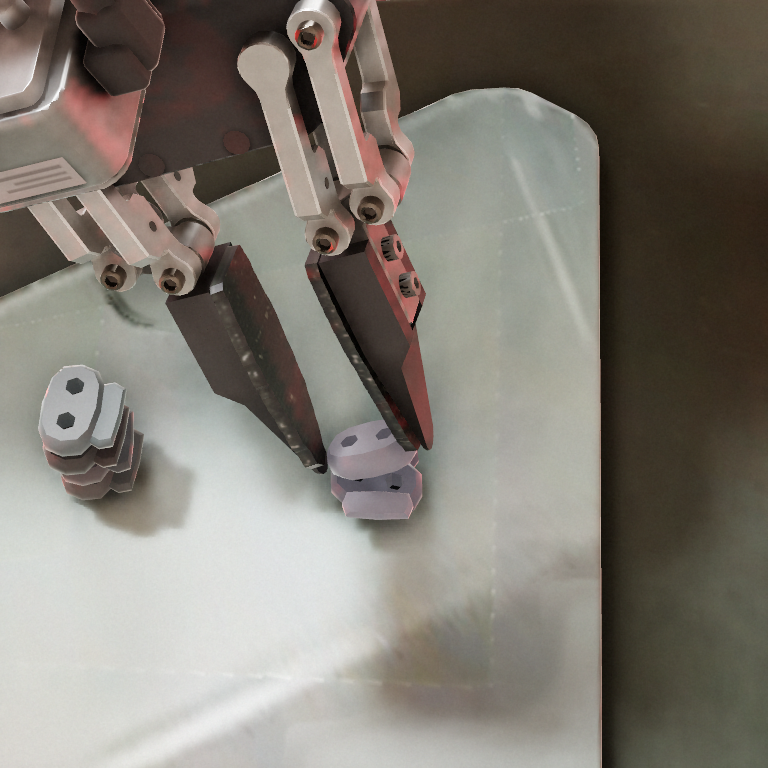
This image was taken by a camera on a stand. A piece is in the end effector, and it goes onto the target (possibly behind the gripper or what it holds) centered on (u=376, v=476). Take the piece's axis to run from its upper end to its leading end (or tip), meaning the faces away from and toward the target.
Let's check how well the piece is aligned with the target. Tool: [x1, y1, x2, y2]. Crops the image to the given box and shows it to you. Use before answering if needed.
[330, 380, 510, 560]
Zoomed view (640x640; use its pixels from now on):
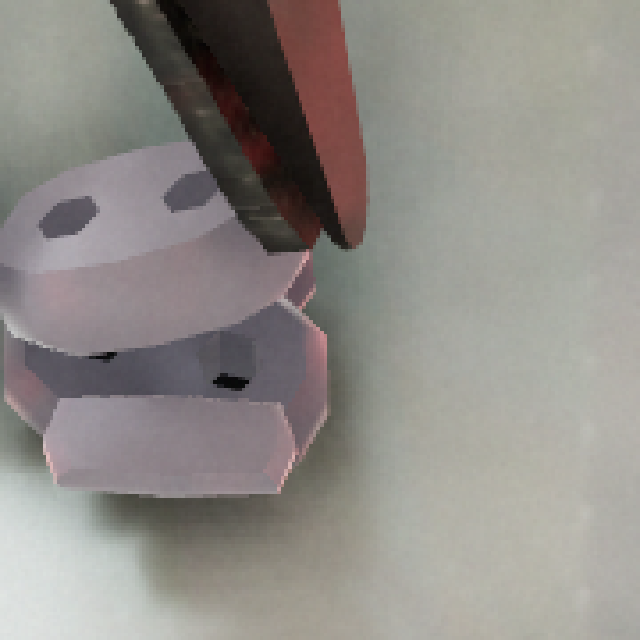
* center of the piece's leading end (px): (173, 287)
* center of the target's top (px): (164, 344)
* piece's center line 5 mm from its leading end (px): (143, 229)
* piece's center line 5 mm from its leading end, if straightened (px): (172, 254)
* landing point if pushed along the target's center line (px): (175, 340)
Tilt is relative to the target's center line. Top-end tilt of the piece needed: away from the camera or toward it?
The top end needs tilting 30° toward the camera.
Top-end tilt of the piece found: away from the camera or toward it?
The top end is tilted 30° away from the camera.
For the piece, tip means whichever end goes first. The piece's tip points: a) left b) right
b
